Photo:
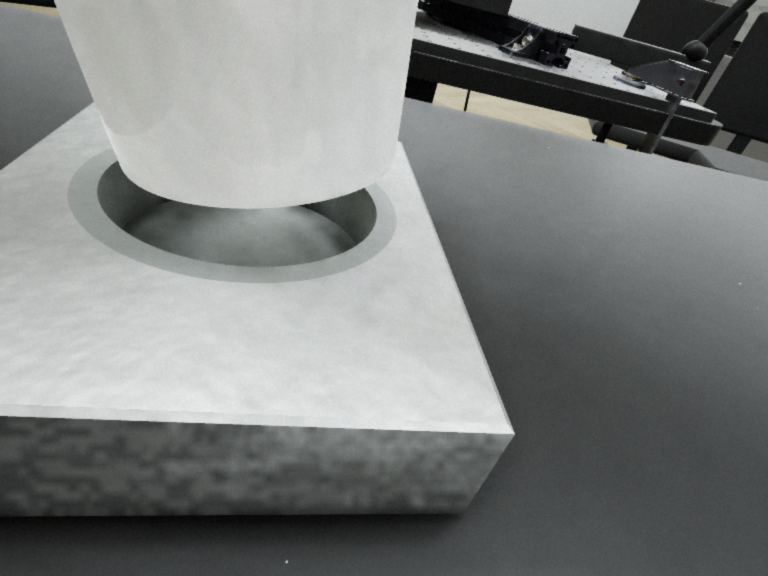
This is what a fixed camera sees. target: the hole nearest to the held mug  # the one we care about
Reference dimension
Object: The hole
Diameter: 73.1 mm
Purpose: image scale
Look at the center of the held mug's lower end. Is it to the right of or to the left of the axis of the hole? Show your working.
Lower end at (266, 153), hole at (249, 190)
Gap along the axis ≈ 12.1 mm
Pushed straight in, it lands at (263, 194)
Its miss has a component of 14.0 px right
Scale that way ≈ 3.71 px/mm
Offset = 14.0 / 3.71 = 3.8 mm
So: Right
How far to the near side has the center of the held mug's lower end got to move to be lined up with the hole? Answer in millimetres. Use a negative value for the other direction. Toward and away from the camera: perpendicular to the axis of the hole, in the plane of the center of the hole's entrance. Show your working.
Lower end at (266, 153), hole at (249, 190)
Gap along the axis ≈ 12.1 mm
Pushed straight in, it lands at (263, 194)
Its miss has a component of 2.1 px to the near side
Scale that way ≈ 1.63 px/mm
Offset = 2.1 / 1.63 = 1.3 mm
So: -1.3
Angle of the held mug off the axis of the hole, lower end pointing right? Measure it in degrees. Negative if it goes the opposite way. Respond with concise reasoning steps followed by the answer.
Lower end at (266, 153)
30 mm back along its center line: (252, 22)
If it were straight, that would be at (274, 26)
The difference has a component of 22.3 px left
At about 4.65 px/mm, that's 22.3 / 4.65 = 4.8 mm
Its back end leans asin(4.8 / 30) = 9° that way, so its lower end points right
So: +9
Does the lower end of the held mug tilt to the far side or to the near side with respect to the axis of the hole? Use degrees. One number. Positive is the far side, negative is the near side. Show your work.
If it were straight, the held mug would be seen about 68° from end-on
It's seen about 71° from end-on
Its back end leans 71 - 68 = 3° to the far side, so its lower end points to the near side
So: -3
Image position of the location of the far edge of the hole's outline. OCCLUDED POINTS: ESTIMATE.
(253, 142)
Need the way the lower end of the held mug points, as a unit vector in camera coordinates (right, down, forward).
[-0.05, 0.81, 0.59]
